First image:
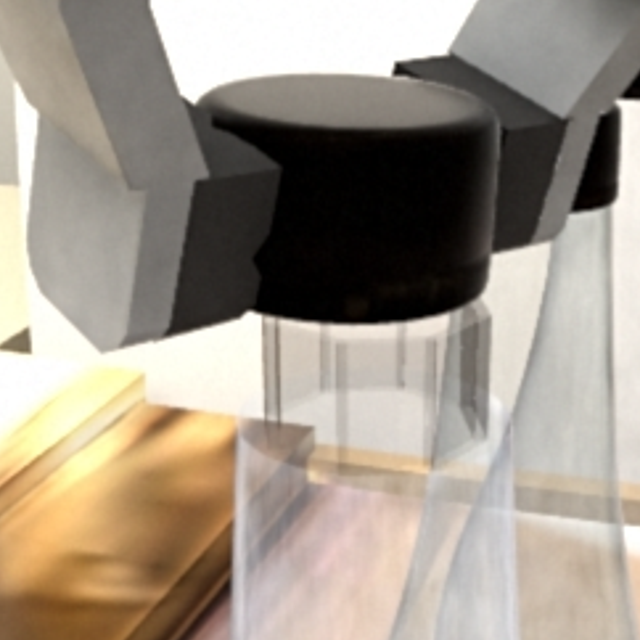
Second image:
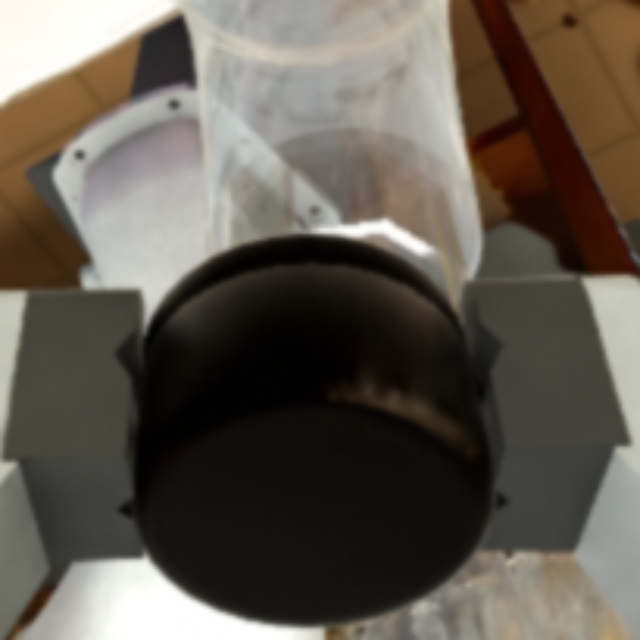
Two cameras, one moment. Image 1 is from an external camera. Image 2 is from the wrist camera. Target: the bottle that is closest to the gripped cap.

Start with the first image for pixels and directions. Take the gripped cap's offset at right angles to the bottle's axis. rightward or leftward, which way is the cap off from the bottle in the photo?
leftward

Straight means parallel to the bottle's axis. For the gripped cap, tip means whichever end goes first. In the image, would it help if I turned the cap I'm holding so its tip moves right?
Yes

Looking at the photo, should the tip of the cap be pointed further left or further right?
It should be pointed further right.

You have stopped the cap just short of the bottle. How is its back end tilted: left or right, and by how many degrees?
Right, 2°

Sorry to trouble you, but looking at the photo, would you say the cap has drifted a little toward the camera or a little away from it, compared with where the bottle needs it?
toward

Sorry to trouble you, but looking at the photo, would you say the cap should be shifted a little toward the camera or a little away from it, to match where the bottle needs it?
away

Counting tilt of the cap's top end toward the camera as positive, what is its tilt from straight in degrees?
2°

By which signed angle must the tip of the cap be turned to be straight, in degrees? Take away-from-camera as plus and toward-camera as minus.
-2°
